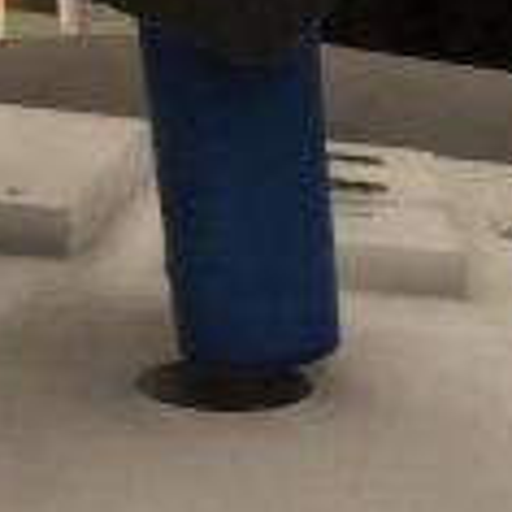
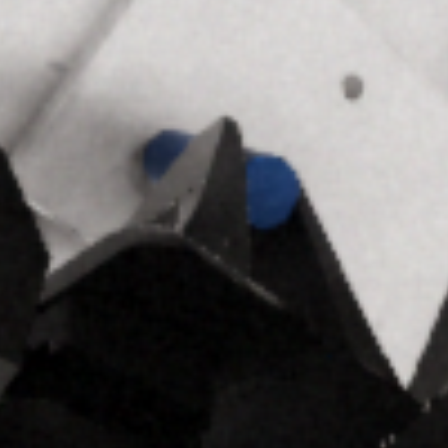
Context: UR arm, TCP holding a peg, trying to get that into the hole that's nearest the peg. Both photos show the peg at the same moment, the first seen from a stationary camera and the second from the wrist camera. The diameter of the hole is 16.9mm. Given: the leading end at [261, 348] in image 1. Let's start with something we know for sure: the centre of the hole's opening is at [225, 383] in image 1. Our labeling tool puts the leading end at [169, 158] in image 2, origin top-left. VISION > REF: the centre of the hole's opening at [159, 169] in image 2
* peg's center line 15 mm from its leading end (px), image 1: [247, 202]
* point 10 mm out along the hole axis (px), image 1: [226, 287]
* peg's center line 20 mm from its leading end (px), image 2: [203, 170]
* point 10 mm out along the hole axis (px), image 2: [176, 171]
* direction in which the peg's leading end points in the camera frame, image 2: [-0.51, -0.07, 0.86]
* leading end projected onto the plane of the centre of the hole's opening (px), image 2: [163, 157]
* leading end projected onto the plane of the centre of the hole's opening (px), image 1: [260, 382]
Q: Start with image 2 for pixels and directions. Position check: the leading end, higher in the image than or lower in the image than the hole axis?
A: higher
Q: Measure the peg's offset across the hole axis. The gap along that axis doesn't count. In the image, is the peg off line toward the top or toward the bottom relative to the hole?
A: Toward the top
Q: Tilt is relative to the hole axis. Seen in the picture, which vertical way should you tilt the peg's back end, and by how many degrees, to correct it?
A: Up, 6°
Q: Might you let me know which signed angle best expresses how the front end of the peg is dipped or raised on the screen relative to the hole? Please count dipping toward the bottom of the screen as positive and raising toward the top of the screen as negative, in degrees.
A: -6°
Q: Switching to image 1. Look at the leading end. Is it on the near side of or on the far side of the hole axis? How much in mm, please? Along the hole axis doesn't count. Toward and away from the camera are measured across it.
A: 0.5 mm to the far side
